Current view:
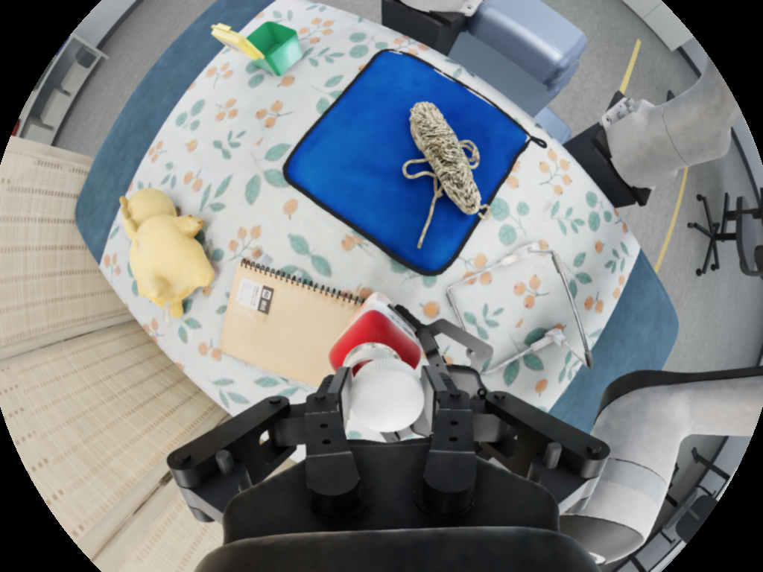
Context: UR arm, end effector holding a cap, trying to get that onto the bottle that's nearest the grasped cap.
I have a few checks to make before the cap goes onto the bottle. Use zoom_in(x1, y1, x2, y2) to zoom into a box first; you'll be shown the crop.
zoom_in(310, 310, 460, 460)
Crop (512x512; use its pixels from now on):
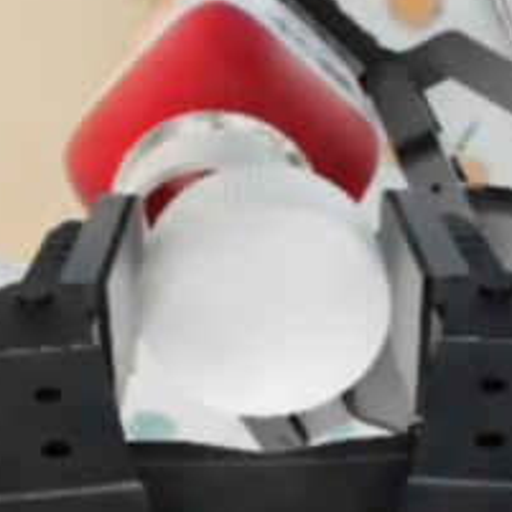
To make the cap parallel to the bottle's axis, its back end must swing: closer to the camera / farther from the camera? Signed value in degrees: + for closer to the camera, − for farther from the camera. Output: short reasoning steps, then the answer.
If it were straight, the cap would be seen about 26° from end-on
It's seen about 26° from end-on
Its back end leans 26 - 26 = 0°
So: 0
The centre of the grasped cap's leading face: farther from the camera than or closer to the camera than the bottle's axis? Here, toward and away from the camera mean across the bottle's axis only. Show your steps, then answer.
Leading end at (262, 272), bottle at (211, 248)
Gap along the axis ≈ 3.7 mm
Pushed straight on, it lands at (261, 263)
Its miss has a component of 13.4 px farther from the camera
Scale that way ≈ 5.05 px/mm
Offset = 13.4 / 5.05 = 2.7 mm
So: farther
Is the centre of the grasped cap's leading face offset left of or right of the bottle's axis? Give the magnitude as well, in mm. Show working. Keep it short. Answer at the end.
Leading end at (262, 272), bottle at (211, 248)
Gap along the axis ≈ 3.7 mm
Pushed straight on, it lands at (261, 263)
Its miss has a component of 51.4 px right
Scale that way ≈ 5.73 px/mm
Offset = 51.4 / 5.73 = 9.0 mm
So: right, 9.0 mm
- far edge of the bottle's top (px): (208, 329)
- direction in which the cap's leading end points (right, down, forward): [0.01, -0.07, 1.00]
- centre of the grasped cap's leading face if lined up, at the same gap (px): (210, 256)
